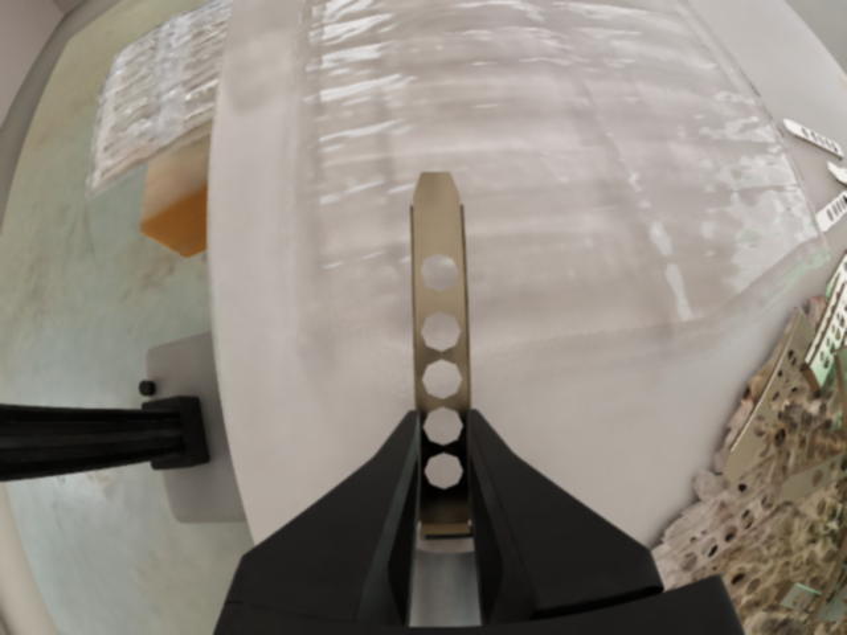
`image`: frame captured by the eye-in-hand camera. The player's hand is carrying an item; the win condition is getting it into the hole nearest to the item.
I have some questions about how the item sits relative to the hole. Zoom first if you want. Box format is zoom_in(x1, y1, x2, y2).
zoom_in(360, 340, 600, 580)
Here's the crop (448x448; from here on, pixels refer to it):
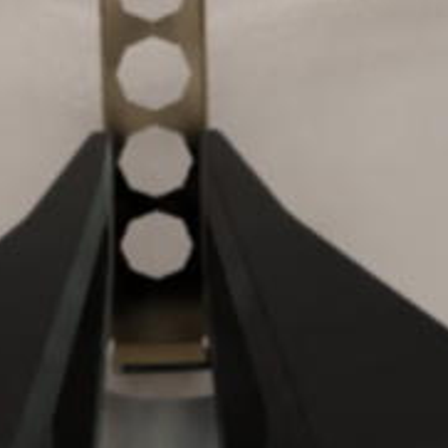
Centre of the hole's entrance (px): x=175, y=359
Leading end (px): x=159, y=352
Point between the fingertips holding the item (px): x=155, y=158
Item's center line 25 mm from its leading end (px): x=157, y=220
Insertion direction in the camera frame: [0.03, 0.98, -0.20]
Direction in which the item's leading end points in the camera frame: [0.03, 1.00, -0.07]
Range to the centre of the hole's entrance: 13.3 cm
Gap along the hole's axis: 0.0031 m
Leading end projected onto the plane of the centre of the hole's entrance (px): x=159, y=368
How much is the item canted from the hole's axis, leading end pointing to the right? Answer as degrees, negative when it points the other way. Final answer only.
-1
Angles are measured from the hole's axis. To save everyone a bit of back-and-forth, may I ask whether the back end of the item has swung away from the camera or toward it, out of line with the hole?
Toward
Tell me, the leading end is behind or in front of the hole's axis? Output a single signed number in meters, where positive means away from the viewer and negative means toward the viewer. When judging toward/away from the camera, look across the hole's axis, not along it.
-0.0043
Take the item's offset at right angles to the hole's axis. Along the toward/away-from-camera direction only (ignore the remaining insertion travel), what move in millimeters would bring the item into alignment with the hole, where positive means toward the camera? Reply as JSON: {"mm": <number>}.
{"mm": -4.3}
